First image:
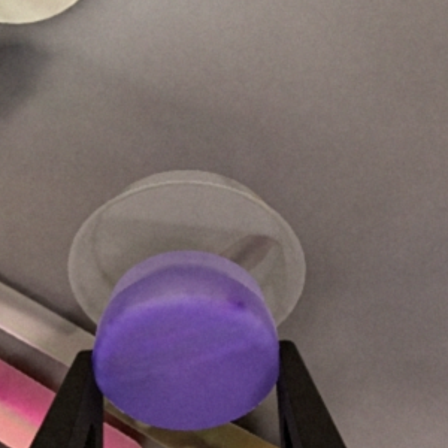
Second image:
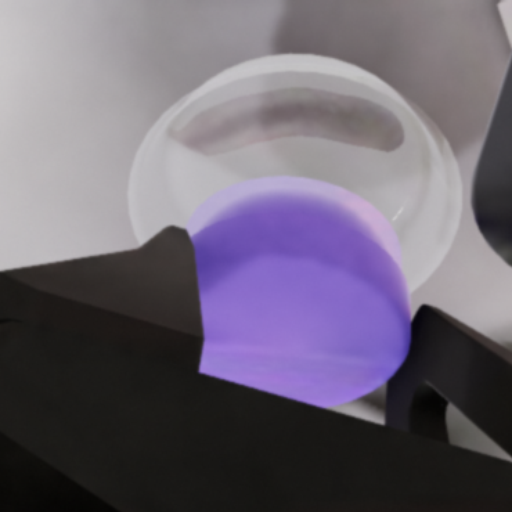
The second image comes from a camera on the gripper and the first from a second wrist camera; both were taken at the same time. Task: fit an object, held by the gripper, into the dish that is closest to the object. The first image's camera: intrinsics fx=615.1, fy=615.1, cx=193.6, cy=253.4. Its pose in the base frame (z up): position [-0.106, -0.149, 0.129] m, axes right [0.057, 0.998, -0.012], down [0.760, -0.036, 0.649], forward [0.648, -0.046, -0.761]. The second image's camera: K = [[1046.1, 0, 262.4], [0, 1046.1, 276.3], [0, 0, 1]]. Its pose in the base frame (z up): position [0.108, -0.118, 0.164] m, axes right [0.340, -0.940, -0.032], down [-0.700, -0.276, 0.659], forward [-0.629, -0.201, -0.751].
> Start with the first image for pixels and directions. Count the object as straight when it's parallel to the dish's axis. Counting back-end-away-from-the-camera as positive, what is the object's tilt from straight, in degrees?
-7.4 degrees
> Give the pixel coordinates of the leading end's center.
[186, 315]
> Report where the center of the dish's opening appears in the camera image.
[186, 278]
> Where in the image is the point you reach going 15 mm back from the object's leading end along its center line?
[186, 359]
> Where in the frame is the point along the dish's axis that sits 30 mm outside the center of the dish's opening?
[183, 372]
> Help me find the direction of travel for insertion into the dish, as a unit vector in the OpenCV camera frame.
[0.01, -0.65, 0.76]
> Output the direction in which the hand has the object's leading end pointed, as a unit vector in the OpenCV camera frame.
[0.00, -0.55, 0.84]
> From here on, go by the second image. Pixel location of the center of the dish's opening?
[294, 209]
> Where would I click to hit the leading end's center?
[291, 257]
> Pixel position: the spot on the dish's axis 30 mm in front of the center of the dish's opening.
[292, 324]
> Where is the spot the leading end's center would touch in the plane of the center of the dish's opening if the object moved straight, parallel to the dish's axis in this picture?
[292, 209]
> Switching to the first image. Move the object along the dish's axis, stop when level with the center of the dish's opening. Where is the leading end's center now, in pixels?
[187, 277]
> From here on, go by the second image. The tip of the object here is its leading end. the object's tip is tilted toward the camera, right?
yes
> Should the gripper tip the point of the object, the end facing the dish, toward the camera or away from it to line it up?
Away from it
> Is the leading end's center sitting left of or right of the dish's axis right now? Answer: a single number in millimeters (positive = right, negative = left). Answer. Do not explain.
-0.4
